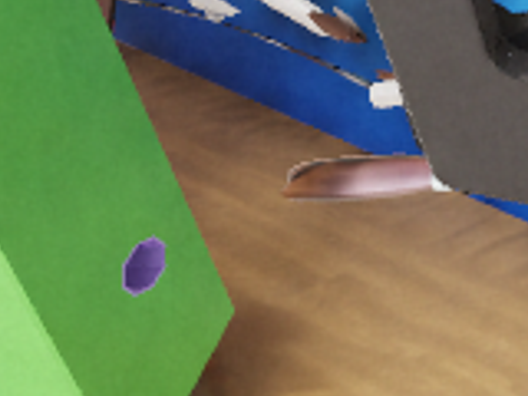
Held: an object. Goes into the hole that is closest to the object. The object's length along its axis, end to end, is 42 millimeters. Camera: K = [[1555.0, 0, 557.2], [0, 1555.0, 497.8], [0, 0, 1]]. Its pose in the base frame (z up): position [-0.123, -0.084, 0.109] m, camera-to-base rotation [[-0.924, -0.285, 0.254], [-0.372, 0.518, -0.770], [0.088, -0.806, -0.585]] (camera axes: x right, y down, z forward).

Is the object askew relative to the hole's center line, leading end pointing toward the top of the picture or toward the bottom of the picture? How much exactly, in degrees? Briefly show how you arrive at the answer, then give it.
Leading end at (281, 182)
10 mm back along its center line: (374, 175)
If it were straight, that would be at (371, 176)
The difference has a component of 0.7 px toward the top of the picture
At about 10.06 px/mm, that's 0.7 / 10.06 = 0.1 mm
Its back end leans asin(0.1 / 10) = 1° that way, so its leading end points toward the bottom of the picture
=> down, 1°
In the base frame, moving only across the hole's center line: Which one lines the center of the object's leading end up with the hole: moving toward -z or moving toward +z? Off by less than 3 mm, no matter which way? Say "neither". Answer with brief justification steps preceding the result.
Move toward the bottom of the picture ≈ 7.9 mm, along [-0.28, 0.35, -0.89]
Move away from the viewer ≈ -0.3 mm, along [0.03, -0.93, -0.37]
z: 7.9 × -0.89 + -0.3 × -0.37 = -6.9 mm
=> -z
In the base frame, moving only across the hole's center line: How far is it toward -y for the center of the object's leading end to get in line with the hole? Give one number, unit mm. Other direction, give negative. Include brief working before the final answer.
Move toward the bottom of the picture ≈ 7.9 mm, along [-0.28, 0.35, -0.89]
Move away from the viewer ≈ -0.3 mm, along [0.03, -0.93, -0.37]
y: 7.9 × 0.35 + -0.3 × -0.93 = 3.0 mm
=> -3.0
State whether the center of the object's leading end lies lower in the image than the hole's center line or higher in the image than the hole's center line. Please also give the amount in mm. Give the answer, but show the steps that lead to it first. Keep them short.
Leading end at (281, 182), hole at (144, 265)
Gap along the axis ≈ 16.8 mm
Pushed straight in, it lands at (139, 190)
Its miss has a component of 75.2 px toward the top of the picture
Scale that way ≈ 9.55 px/mm
Offset = 75.2 / 9.55 = 7.9 mm
=> higher, 7.9 mm
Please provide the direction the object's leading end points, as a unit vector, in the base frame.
[0.95, 0.22, -0.22]
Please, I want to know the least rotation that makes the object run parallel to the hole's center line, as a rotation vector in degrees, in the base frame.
[-2, 1, -5]
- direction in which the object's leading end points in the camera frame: [-0.98, 0.02, 0.20]
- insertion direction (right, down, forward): [-0.96, 0.00, 0.29]
